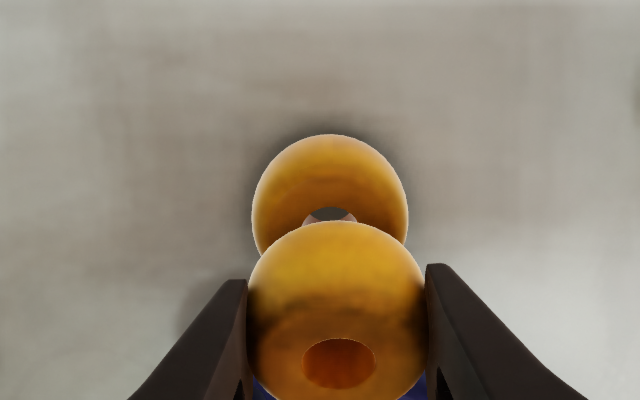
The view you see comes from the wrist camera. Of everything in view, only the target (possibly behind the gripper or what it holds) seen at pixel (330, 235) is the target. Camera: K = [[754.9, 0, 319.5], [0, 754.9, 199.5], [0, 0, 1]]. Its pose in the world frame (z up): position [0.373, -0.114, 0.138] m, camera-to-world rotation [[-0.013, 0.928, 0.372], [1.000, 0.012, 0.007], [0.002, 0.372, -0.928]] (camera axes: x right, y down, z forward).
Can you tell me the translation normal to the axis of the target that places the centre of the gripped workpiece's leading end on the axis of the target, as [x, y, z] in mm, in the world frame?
[-2.8, -0.7, 0.0]

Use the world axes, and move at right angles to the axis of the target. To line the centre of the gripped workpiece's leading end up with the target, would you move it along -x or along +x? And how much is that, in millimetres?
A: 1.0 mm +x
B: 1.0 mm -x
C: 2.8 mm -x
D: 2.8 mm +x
C

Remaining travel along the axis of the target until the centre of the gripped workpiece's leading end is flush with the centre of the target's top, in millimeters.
10.5 mm

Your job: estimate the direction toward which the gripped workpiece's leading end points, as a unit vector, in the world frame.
[-0.25, -0.01, -0.97]

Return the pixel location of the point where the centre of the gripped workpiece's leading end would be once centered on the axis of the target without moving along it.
[331, 262]

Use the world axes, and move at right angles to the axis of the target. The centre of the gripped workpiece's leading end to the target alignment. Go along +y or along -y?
-y

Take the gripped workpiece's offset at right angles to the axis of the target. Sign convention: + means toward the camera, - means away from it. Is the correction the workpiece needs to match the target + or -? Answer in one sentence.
The correction is +.

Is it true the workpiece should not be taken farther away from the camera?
Yes

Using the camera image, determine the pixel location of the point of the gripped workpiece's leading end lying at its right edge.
[415, 275]

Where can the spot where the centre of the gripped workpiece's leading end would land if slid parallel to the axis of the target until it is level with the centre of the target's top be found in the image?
[334, 250]

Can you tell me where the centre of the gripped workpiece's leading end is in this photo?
[335, 278]

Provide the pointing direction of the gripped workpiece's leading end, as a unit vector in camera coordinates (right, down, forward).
[-0.01, -0.59, 0.81]

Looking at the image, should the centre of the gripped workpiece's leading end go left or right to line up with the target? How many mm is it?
Left, 0.6 mm

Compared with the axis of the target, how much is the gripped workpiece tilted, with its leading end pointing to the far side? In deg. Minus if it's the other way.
-14.2

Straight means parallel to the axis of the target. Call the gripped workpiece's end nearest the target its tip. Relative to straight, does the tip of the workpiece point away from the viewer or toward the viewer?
toward
